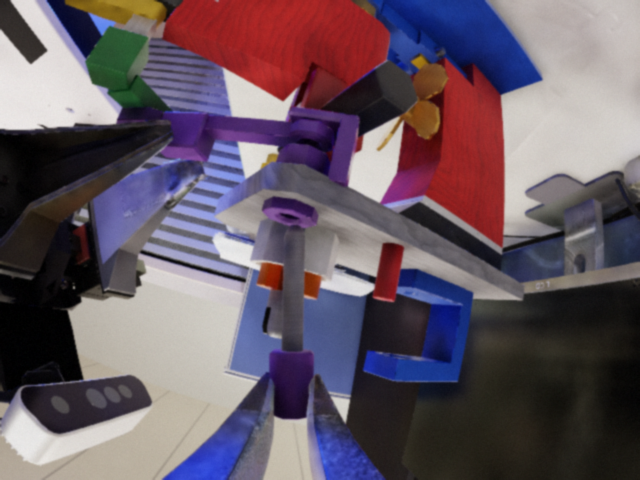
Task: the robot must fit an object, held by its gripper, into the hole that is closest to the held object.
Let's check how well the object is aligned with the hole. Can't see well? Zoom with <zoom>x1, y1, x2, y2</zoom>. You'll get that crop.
<zoom>220, 180, 360, 320</zoom>
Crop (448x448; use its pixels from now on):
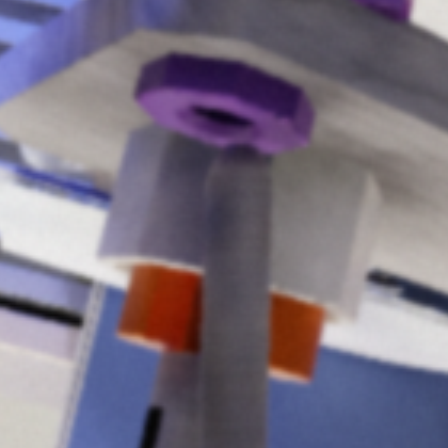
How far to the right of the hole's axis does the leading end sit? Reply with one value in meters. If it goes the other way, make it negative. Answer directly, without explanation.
0.0027
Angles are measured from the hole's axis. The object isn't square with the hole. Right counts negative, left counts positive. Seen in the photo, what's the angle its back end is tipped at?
-12°
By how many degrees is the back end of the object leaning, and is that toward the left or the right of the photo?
12°, toward the right.
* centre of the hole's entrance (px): (220, 123)
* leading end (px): (240, 147)
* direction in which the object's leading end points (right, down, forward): [0.01, -0.98, 0.21]
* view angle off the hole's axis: 74°
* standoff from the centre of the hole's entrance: 0.0022 m
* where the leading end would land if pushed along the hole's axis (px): (245, 127)
